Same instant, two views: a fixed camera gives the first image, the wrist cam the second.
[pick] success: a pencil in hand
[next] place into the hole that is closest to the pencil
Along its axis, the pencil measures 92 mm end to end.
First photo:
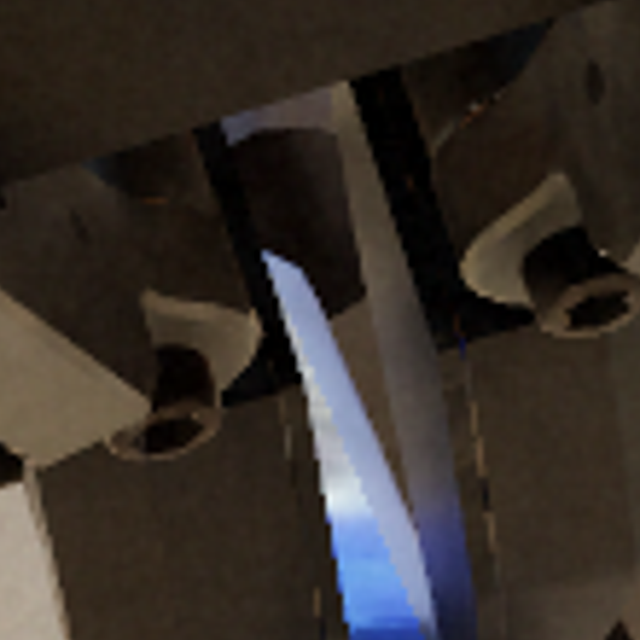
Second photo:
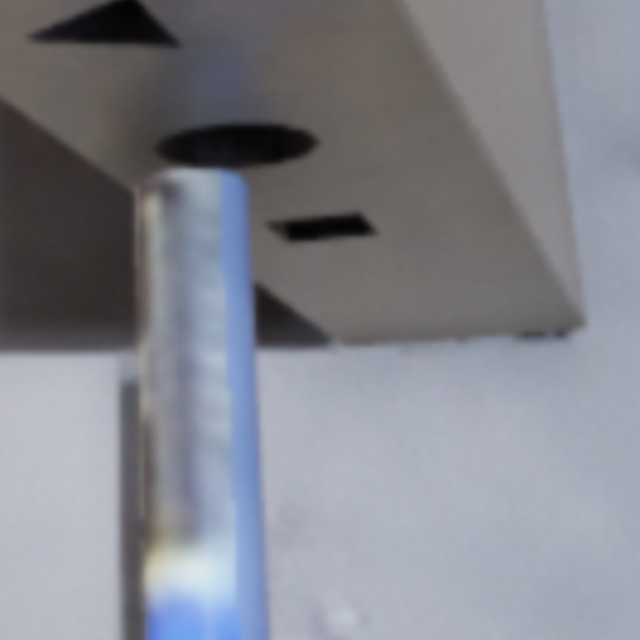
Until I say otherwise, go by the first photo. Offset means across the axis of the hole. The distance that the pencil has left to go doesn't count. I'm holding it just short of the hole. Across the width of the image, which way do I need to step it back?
To the right.
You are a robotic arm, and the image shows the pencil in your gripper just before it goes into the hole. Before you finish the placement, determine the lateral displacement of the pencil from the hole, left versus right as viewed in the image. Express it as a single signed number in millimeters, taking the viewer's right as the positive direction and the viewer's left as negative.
-3.8 mm
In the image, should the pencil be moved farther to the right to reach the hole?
Yes
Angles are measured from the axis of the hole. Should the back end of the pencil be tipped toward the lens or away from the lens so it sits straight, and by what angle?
Away from the lens, 5°
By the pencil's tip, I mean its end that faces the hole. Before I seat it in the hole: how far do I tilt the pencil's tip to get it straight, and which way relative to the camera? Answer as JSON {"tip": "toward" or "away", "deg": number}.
{"tip": "toward", "deg": 5}
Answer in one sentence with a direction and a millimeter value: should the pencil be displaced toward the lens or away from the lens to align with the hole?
It should be displaced 2.7 mm toward the lens.
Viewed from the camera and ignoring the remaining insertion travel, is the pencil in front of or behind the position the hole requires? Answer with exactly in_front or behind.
behind
